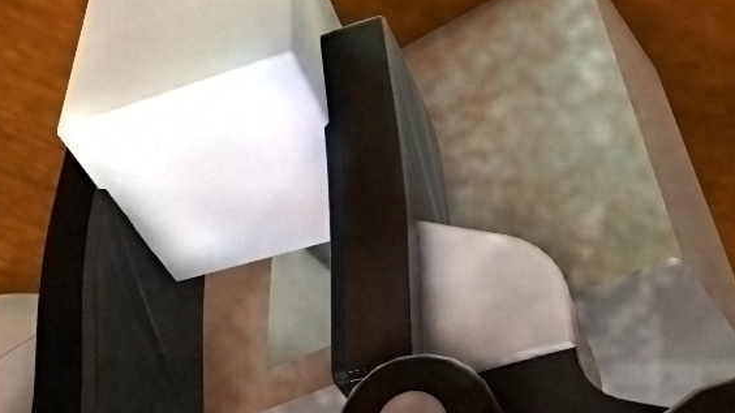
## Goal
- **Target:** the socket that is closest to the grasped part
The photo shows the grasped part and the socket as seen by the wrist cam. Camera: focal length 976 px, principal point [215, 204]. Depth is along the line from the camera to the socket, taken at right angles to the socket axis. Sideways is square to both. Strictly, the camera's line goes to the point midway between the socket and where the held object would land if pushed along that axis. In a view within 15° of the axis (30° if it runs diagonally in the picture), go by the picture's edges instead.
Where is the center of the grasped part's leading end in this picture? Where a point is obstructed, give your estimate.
[272, 179]
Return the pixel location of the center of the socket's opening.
[351, 252]
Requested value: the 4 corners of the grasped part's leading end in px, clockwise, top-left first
[184, 139], [366, 80], [381, 229], [169, 285]
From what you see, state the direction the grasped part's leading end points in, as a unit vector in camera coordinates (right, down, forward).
[0.42, 0.65, 0.64]
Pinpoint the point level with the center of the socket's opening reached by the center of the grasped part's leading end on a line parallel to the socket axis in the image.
[350, 254]
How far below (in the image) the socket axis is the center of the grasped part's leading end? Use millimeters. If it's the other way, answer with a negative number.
0
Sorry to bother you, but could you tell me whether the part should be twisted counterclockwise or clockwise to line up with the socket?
Clockwise
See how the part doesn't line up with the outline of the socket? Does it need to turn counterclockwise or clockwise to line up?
clockwise
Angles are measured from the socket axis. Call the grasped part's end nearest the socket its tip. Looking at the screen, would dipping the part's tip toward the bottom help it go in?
No
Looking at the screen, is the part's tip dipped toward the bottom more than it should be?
Yes
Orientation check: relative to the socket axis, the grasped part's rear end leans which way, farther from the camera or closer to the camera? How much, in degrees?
9° closer
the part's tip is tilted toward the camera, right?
no
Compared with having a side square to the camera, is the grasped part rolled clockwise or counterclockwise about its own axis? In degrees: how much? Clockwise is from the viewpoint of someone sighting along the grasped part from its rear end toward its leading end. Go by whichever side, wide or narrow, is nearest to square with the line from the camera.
21° clockwise
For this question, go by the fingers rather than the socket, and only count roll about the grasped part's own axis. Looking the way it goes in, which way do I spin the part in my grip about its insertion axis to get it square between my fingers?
Clockwise
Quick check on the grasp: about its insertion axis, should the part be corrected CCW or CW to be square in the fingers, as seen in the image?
CW
